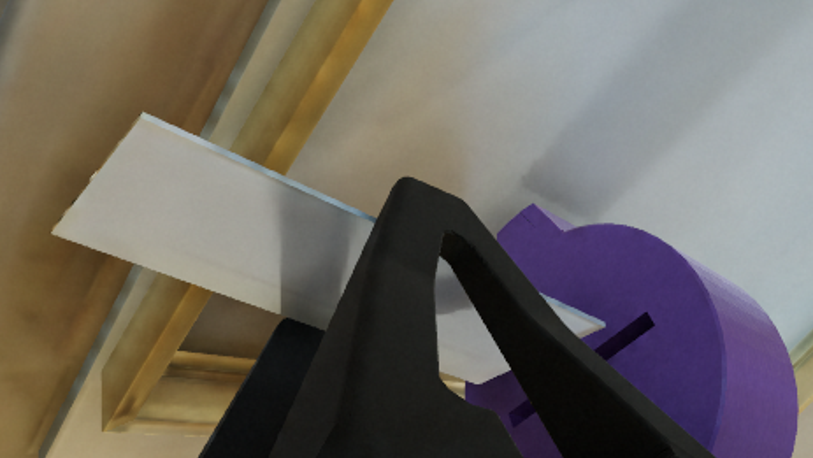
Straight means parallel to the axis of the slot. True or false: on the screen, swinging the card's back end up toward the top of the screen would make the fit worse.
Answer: True
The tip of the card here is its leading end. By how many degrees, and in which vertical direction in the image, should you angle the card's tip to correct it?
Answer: 2° up
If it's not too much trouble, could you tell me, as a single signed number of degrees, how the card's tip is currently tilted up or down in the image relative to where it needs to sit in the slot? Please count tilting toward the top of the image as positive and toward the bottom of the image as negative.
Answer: -2°
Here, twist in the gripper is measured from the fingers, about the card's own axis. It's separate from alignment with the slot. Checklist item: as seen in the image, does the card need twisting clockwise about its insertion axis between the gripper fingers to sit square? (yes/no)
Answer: No
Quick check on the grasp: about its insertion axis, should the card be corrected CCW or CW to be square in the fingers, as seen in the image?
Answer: CCW
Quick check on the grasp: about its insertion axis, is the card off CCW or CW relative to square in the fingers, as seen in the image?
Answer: CW
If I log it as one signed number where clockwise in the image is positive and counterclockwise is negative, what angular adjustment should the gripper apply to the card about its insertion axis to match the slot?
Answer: -17°
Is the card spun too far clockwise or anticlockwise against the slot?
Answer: clockwise
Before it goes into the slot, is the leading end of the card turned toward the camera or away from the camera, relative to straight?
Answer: toward
